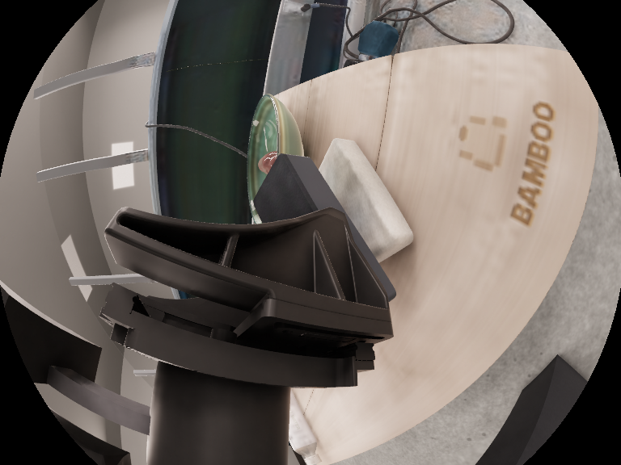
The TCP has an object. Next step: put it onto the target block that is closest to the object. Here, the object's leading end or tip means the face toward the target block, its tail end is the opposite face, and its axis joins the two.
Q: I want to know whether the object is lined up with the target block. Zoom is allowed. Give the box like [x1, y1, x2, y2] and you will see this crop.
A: [160, 40, 510, 390]
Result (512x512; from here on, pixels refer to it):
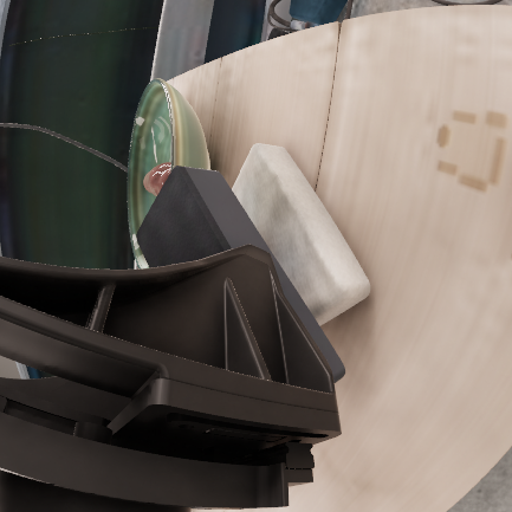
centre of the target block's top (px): (263, 243)
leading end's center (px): (242, 288)
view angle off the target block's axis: 57°
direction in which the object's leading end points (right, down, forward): [0.75, -0.11, 0.65]
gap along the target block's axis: 18.8 mm
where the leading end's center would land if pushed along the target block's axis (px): (273, 285)

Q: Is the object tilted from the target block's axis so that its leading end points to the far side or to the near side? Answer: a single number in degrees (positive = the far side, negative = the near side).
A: 16

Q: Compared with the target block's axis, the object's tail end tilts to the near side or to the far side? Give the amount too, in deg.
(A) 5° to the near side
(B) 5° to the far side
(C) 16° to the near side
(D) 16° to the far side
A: C

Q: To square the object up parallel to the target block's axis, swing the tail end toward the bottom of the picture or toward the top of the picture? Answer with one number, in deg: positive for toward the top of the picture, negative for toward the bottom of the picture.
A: 2

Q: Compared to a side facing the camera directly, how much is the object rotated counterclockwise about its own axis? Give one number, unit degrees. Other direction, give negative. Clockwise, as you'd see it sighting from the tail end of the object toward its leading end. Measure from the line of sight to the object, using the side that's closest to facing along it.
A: 27

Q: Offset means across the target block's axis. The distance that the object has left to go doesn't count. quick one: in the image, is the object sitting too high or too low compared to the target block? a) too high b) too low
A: b

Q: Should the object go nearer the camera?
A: No

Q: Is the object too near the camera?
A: Yes
